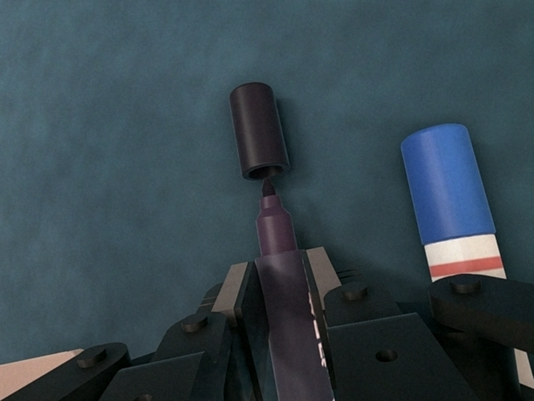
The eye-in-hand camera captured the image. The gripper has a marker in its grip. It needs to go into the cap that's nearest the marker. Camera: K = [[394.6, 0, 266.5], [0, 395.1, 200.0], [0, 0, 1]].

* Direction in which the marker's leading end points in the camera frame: [-0.17, -0.97, 0.19]

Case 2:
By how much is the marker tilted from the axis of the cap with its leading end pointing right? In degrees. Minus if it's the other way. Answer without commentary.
+1
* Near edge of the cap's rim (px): (264,166)
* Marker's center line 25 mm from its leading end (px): (279,252)
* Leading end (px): (266,178)

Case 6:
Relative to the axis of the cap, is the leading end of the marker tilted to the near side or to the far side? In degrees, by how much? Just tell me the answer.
Near side, 4°

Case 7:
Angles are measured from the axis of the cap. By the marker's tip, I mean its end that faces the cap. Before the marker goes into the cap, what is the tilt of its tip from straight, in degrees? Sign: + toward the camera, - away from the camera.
+4°
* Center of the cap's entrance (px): (265,172)

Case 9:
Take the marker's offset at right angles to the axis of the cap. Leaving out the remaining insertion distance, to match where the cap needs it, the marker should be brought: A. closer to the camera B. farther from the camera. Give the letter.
B

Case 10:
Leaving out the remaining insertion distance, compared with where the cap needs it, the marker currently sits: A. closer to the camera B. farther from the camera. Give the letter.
A
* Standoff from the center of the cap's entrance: 4.9 mm
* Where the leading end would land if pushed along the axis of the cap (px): (263,165)
